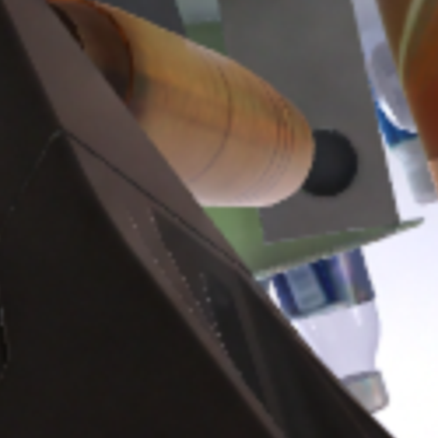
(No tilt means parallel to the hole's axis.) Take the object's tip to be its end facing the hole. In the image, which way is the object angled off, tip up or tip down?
Tip down

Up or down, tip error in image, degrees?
Down 4.4°

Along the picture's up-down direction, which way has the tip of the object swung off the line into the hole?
Downward

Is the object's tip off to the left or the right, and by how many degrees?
The right, 9.7°

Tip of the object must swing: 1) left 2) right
1

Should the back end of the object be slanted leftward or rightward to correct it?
It should be slanted rightward.
